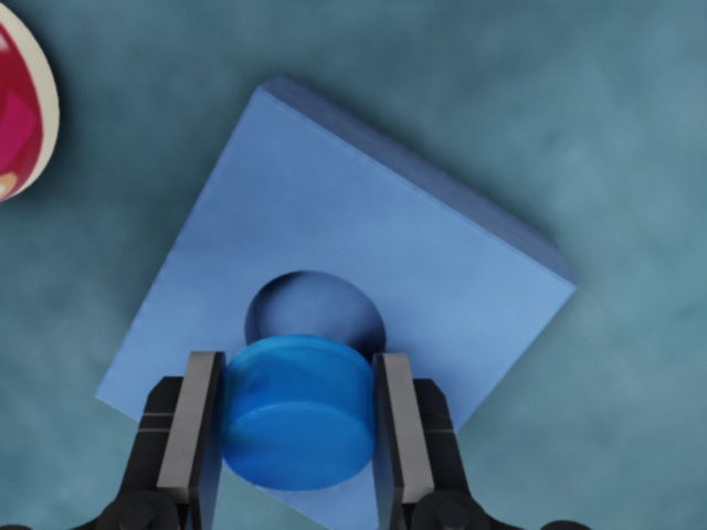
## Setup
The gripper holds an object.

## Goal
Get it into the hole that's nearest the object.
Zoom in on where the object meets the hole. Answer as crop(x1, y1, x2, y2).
crop(130, 150, 480, 500)
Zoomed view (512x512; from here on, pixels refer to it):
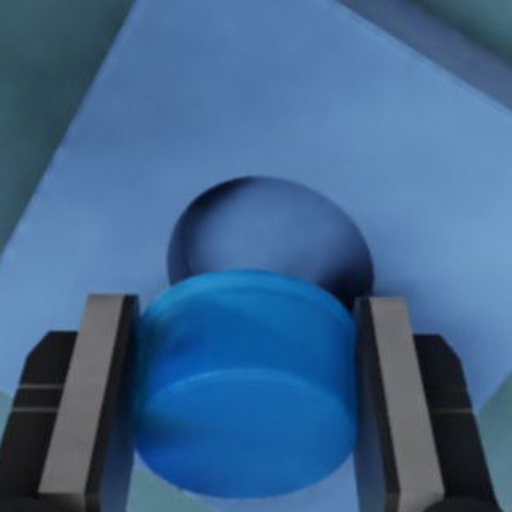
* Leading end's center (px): x=247, y=340
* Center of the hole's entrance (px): x=269, y=273
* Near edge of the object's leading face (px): x=284, y=265
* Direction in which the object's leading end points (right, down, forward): [-0.04, -0.64, 0.77]
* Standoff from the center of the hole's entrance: 16.2 mm
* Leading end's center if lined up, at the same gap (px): x=250, y=324
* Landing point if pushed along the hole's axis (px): x=267, y=288
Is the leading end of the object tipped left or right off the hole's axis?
Left
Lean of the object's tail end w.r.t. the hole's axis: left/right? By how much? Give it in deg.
14° right
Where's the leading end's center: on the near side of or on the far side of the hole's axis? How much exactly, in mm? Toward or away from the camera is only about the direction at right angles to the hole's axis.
2.8 mm to the far side
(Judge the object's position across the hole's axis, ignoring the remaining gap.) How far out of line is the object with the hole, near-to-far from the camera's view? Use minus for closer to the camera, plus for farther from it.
+2.8 mm
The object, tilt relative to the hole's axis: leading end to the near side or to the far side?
Near side
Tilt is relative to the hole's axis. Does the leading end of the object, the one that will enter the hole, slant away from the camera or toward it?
toward
